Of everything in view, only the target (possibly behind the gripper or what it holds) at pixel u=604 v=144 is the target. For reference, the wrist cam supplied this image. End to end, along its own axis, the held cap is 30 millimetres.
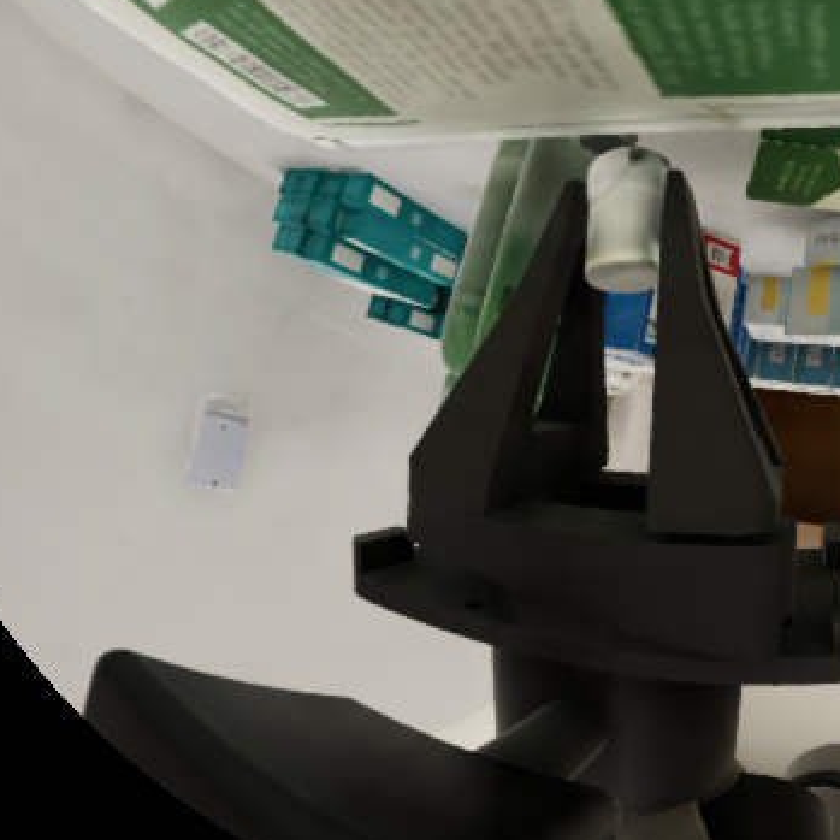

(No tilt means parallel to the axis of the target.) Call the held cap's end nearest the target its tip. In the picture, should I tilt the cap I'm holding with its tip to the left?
No
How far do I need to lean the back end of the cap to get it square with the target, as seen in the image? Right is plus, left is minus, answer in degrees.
-6.5°
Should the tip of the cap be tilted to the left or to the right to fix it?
The tip should be tilted to the right.
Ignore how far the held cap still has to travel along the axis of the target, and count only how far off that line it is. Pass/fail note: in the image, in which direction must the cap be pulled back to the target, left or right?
Left
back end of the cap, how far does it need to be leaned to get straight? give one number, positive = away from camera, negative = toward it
+12.8°
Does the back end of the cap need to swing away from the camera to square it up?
Yes
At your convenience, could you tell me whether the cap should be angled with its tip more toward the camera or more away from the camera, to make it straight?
Toward
